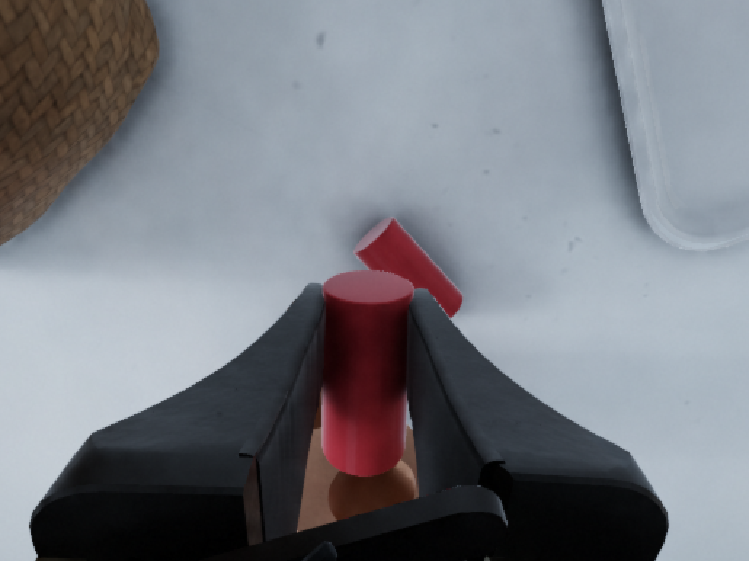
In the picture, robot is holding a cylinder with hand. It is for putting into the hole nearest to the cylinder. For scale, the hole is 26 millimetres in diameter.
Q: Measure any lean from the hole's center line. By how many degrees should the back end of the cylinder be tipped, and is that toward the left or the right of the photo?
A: 11°, toward the left.
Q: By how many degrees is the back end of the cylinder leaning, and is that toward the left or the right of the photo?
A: 11°, toward the right.
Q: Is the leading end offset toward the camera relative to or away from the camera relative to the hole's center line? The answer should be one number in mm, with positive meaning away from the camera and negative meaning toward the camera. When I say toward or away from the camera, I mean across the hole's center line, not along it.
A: 1.7
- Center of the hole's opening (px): [371, 488]
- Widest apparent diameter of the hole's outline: 91 px
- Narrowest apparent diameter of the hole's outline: 73 px
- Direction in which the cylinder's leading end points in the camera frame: [-0.03, 0.97, 0.23]
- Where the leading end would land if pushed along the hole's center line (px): [371, 483]
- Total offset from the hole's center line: 1.8 mm
